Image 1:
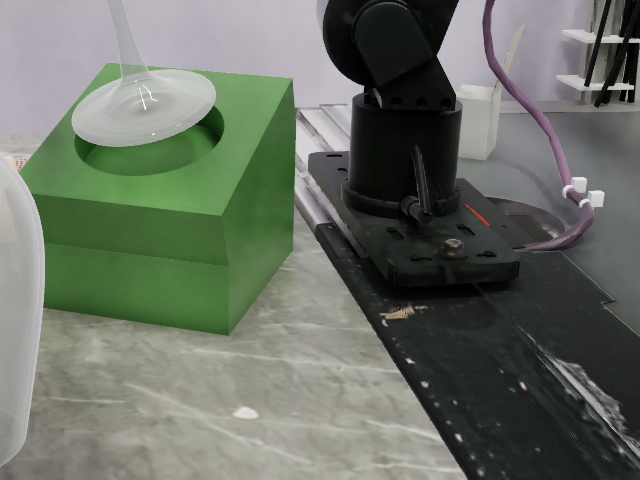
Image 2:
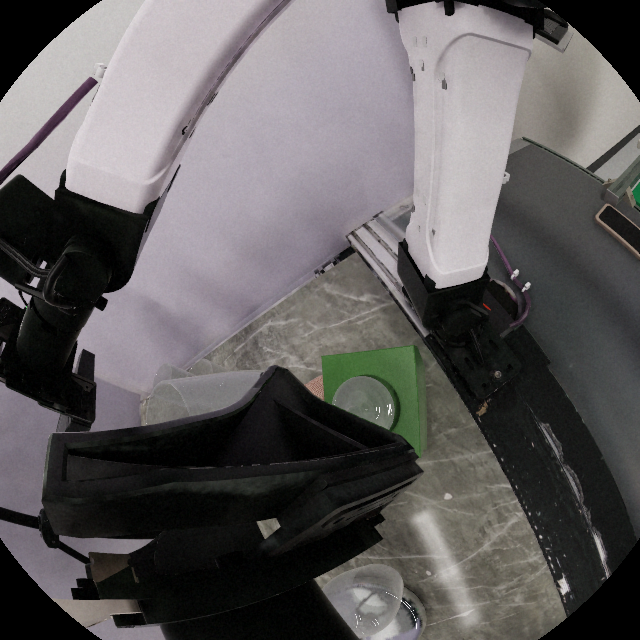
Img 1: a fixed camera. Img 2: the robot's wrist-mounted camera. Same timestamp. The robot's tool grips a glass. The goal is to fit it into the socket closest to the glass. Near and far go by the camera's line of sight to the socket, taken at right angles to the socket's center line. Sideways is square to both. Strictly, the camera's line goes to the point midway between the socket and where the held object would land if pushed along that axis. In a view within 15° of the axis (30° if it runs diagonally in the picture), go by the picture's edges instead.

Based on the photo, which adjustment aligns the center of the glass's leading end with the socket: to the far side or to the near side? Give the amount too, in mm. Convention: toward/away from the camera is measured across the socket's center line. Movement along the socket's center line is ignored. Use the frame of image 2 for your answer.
0 mm
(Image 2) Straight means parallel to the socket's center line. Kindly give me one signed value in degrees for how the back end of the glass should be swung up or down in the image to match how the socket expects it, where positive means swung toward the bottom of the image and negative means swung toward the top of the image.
+5°
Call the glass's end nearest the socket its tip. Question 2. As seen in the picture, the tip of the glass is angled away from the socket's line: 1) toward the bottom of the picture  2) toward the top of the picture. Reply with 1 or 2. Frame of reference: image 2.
1
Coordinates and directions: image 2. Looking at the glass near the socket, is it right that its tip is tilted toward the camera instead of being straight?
Yes
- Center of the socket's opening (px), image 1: (149, 131)
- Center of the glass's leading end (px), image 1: (145, 110)
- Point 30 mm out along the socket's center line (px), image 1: (139, 77)
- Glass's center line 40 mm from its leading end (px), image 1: (123, 33)
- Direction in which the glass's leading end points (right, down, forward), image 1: [0.14, 0.80, 0.58]
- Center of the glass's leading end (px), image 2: (362, 409)
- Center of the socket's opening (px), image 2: (366, 408)
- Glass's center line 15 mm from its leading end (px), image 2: (355, 411)
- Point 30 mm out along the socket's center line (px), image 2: (356, 413)
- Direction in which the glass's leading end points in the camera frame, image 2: [0.56, 0.17, 0.81]
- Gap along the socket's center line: 12 mm
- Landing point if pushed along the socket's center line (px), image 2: (366, 408)
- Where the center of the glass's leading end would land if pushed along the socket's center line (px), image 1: (149, 131)
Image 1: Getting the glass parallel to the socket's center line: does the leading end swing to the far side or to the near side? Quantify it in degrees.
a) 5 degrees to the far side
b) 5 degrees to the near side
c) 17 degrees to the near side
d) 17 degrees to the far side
a
